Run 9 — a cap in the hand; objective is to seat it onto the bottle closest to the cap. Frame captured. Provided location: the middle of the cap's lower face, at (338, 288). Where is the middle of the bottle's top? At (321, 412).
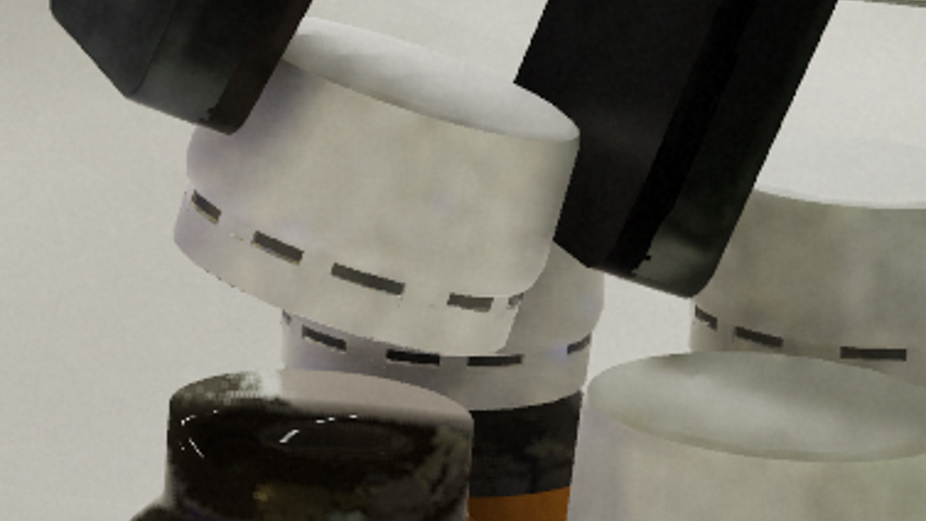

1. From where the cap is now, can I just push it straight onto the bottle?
Not yet. Swing the cap's top 14 degrees left, pivoting on its lower end. Move the cap 1 mm left and 2 mm away from the camera. Then guide it straight on.
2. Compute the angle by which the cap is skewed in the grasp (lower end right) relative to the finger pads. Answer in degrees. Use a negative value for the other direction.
5
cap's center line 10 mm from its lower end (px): (391, 129)
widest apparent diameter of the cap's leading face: 351 px
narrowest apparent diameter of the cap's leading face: 79 px
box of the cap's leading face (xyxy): [172, 222, 505, 356]
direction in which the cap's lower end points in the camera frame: [-0.31, 0.94, 0.15]
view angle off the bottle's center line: 74 degrees
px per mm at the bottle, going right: 16.8
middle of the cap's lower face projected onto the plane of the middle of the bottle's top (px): (329, 423)
